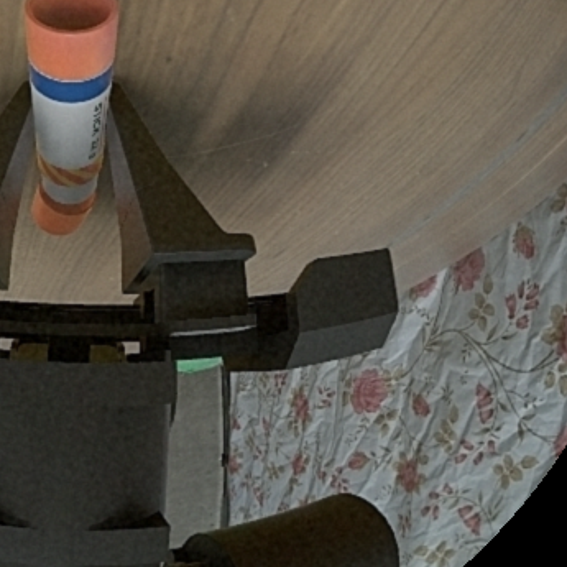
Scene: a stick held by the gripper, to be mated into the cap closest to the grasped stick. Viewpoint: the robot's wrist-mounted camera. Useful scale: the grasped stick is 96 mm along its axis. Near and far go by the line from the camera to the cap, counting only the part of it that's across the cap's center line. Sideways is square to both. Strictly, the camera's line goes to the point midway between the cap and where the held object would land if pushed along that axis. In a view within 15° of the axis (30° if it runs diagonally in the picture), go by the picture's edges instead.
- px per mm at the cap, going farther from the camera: 1.8
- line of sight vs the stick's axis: 30 deg
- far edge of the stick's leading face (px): [78, 158]
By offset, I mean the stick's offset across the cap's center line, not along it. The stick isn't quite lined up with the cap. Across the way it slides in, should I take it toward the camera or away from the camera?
toward
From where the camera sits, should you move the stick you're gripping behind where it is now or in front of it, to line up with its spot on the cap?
In front
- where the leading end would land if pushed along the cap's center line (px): [67, 185]
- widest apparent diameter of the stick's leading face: 55 px
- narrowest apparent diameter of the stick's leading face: 47 px
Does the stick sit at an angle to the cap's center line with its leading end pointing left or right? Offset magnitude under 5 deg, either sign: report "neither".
right
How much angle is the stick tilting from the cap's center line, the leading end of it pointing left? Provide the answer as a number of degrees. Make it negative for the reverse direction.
-11
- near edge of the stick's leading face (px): [60, 203]
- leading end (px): [69, 180]
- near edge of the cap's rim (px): [58, 211]
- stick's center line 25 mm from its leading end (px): [70, 149]
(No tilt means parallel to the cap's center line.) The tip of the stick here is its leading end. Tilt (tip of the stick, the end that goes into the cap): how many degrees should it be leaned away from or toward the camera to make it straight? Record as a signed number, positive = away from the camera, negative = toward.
-5°
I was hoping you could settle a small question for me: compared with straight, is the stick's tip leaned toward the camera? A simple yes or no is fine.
No
